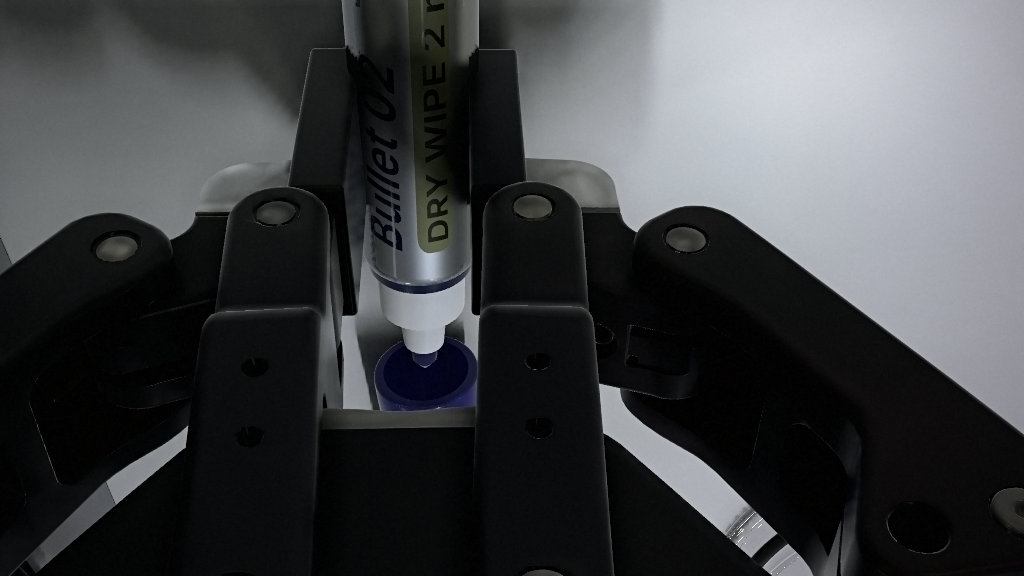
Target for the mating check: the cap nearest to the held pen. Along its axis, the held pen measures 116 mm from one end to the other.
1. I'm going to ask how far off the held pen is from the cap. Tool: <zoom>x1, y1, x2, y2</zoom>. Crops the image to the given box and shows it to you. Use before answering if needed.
<zoom>320, 230, 550, 460</zoom>
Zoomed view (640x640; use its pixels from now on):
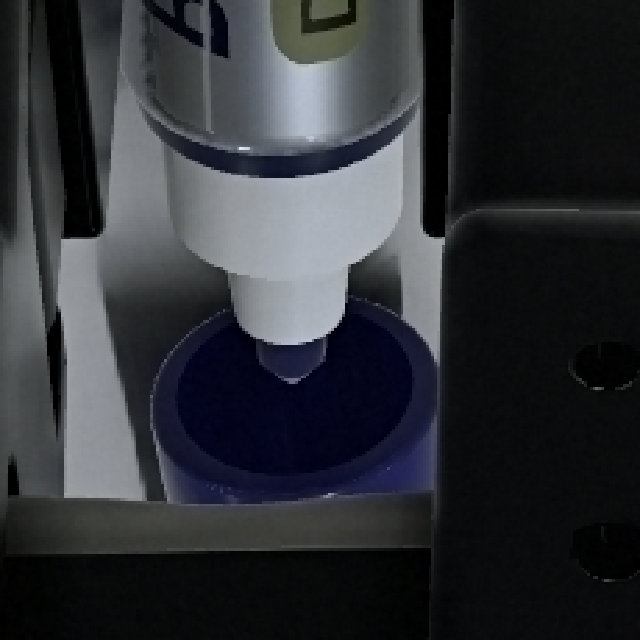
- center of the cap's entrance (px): (294, 388)
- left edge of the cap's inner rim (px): (176, 405)
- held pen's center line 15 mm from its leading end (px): (285, 212)
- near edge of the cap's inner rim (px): (306, 473)
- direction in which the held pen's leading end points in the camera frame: [-0.02, 0.75, 0.66]
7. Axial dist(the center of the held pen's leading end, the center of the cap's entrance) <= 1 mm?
yes
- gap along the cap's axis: 0.7 mm
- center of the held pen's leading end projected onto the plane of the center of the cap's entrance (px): (293, 393)
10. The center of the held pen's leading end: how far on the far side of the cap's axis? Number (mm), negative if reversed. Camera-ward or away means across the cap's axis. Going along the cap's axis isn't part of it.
-0.4
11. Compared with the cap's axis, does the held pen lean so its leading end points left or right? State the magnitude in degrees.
4 deg left
